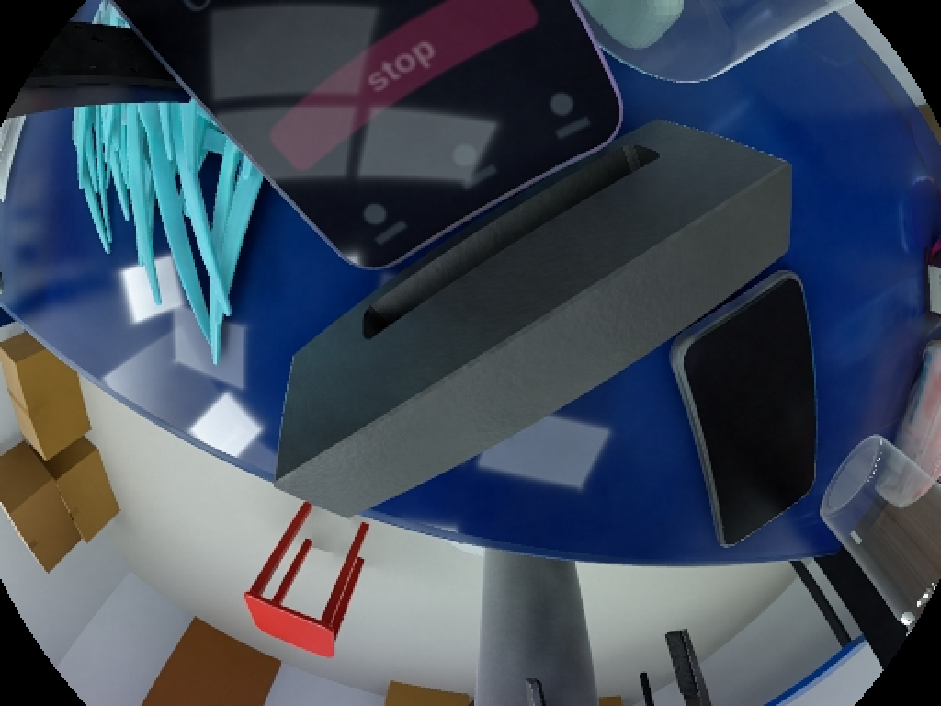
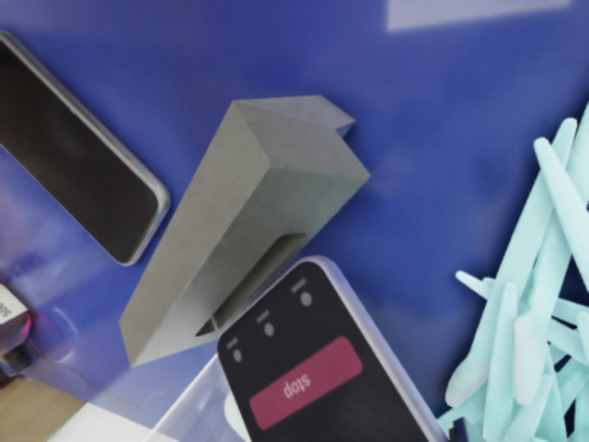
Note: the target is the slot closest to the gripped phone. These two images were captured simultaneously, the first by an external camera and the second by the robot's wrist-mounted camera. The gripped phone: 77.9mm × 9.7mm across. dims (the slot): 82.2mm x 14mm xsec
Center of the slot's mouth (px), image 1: [506, 228]
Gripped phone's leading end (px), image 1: [494, 200]
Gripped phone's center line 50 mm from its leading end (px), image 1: [372, 27]
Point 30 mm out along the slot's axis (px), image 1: [434, 115]
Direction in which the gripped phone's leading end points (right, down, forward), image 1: [0.51, 0.57, 0.64]
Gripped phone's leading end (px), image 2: [262, 297]
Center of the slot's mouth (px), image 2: [243, 292]
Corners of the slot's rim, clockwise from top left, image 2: [281, 234], [308, 232], [218, 330], [192, 338]
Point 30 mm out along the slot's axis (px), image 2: [273, 359]
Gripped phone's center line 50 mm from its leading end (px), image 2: [318, 411]
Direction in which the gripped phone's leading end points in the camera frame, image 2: [-0.48, -0.77, 0.43]
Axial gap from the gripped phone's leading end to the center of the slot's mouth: 3.5 mm
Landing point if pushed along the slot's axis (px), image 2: [258, 290]
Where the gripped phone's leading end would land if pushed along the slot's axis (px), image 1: [500, 211]
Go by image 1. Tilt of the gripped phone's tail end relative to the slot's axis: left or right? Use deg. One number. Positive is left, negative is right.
1
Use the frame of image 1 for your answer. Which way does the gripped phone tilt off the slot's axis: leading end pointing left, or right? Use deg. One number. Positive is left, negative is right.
-1
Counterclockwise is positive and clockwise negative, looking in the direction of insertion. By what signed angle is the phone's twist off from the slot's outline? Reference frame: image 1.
-8°
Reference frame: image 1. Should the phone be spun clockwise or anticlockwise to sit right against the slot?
anticlockwise
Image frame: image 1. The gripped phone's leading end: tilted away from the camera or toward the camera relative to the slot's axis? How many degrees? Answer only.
Toward, 1 degree
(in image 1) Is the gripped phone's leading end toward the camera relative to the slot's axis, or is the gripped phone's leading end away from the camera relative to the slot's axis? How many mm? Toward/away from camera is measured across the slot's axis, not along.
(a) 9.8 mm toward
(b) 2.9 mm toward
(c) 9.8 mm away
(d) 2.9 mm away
c
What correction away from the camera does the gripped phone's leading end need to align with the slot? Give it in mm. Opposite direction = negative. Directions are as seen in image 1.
-9.8
